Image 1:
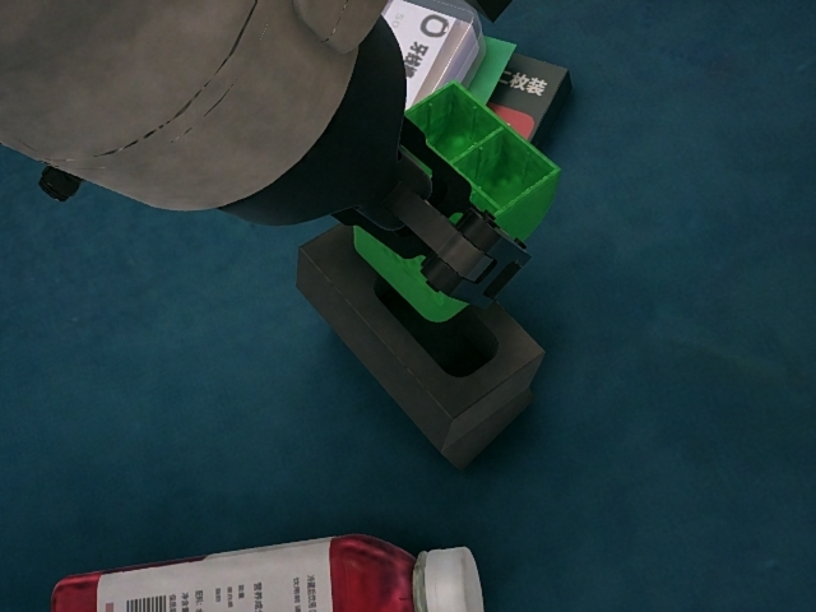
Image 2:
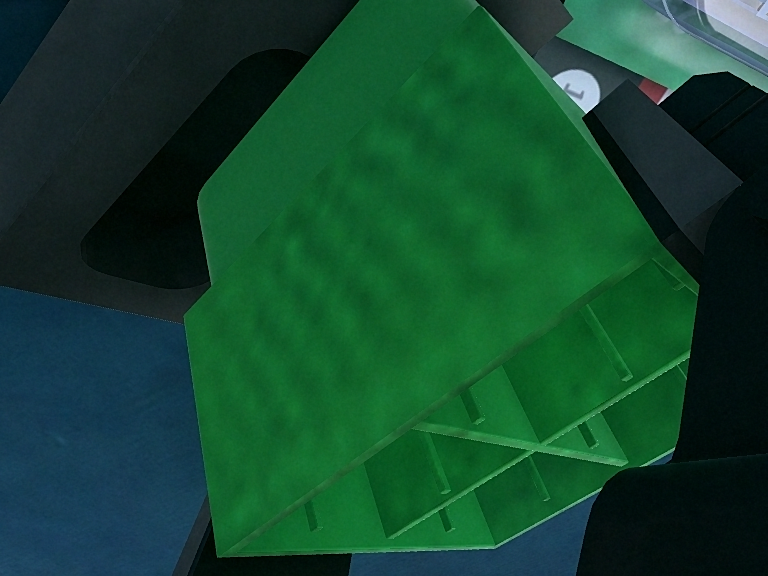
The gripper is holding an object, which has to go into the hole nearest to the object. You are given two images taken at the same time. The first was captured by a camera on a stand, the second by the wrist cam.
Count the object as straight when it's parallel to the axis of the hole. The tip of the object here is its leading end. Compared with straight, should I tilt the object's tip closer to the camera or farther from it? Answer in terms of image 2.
Closer to the camera.
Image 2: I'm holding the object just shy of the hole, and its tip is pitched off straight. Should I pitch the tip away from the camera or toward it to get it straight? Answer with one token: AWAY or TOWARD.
TOWARD
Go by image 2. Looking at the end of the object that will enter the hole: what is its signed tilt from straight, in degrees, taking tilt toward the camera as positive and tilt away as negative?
-5°
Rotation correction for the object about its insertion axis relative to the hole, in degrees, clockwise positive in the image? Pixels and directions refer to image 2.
+2
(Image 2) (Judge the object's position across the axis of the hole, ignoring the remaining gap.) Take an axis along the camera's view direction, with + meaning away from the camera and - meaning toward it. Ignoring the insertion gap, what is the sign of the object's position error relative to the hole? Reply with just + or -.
-
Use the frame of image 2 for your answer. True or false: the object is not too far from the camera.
True
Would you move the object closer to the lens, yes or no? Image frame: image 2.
No
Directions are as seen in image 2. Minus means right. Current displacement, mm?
-23.2 mm
